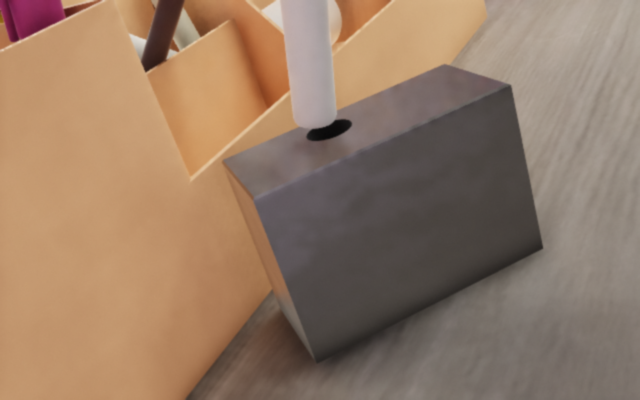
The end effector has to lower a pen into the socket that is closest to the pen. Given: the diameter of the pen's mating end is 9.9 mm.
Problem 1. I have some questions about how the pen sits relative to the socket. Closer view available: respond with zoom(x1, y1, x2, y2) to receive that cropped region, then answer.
zoom(180, 0, 390, 210)
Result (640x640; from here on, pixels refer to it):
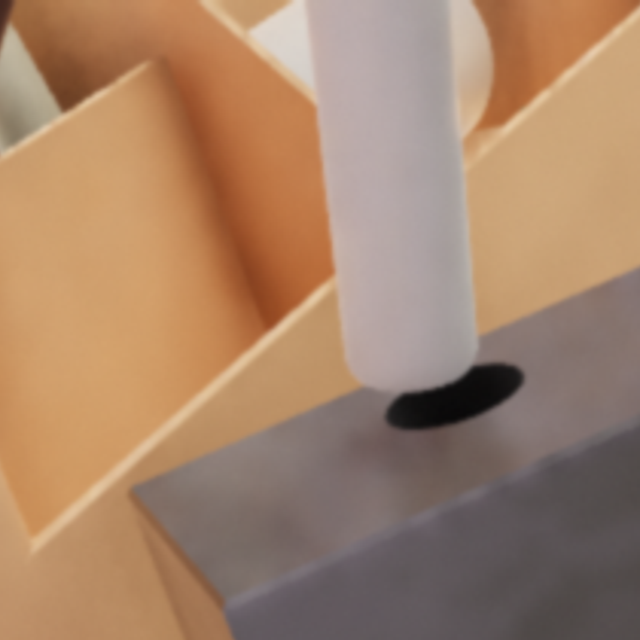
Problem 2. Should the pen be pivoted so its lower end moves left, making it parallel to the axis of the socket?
no
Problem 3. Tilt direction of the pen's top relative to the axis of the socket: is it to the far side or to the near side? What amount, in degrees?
9 degrees to the near side
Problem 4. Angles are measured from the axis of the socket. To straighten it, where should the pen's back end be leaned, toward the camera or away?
It should be leaned away from the camera.
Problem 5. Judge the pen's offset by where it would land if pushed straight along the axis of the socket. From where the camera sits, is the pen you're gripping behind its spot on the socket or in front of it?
In front
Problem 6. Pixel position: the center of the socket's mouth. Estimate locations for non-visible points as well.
(454, 396)
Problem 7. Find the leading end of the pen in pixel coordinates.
(412, 367)
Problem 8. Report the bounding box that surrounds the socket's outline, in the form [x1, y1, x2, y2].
[384, 363, 524, 430]
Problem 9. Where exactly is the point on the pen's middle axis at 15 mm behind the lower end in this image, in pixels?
(394, 181)
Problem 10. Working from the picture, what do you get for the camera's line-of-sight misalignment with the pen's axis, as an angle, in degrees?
63
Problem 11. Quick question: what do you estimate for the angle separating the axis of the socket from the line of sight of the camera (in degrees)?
70
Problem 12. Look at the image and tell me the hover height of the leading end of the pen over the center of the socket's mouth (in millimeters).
4.2
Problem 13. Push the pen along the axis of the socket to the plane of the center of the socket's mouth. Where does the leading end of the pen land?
(428, 416)
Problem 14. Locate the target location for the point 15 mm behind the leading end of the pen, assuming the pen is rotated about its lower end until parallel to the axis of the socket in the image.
(351, 181)
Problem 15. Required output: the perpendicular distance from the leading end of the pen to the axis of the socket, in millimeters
3.4
